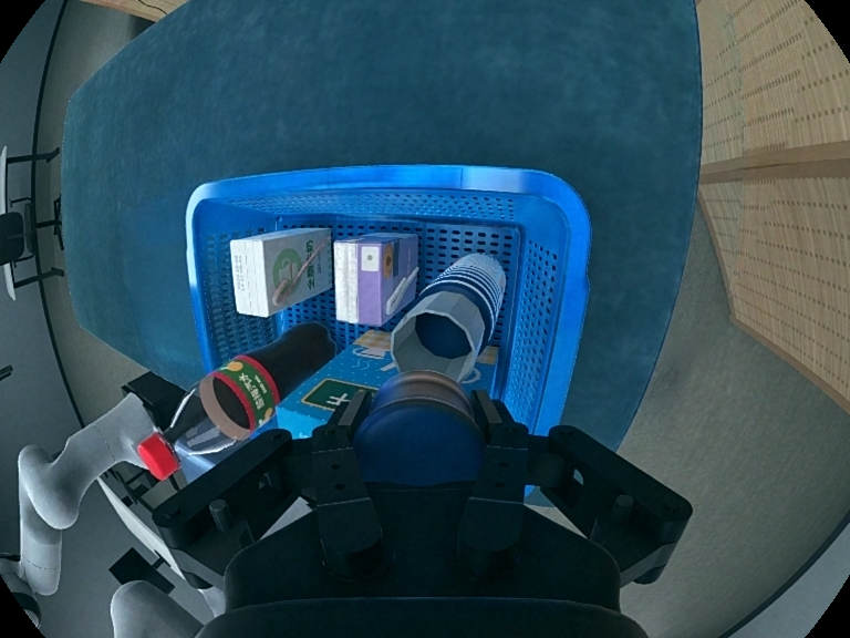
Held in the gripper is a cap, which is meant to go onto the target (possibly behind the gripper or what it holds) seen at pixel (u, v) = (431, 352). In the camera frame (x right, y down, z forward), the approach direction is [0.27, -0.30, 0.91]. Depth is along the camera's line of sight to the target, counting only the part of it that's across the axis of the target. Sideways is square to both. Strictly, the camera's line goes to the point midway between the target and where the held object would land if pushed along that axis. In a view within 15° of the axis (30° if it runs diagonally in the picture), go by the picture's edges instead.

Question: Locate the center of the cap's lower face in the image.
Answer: [421, 418]
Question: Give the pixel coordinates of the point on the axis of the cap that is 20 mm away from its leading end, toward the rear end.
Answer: [420, 441]
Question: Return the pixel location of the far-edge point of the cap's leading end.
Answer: [400, 456]
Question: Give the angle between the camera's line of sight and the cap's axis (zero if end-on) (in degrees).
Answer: 27
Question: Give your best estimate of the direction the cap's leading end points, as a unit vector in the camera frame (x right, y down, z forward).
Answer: [0.02, -0.18, 0.98]
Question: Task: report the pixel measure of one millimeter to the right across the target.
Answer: 2.2
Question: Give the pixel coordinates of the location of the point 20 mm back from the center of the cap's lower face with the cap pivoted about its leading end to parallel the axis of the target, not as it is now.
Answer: [407, 445]
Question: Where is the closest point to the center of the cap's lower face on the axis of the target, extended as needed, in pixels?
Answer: [422, 365]
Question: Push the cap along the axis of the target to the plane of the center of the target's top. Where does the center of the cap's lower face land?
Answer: [430, 402]
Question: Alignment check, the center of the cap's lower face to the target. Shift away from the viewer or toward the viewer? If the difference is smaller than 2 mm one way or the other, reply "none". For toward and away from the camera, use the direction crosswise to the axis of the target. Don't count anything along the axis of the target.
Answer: Toward
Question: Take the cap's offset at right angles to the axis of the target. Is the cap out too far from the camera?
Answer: Yes
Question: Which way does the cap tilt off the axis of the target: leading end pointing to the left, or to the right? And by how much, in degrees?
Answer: 10° left
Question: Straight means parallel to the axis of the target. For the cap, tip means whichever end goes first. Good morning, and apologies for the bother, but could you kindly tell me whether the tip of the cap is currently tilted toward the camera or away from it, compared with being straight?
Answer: Away
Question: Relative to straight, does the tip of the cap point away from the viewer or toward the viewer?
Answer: away
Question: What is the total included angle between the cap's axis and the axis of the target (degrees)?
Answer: 17
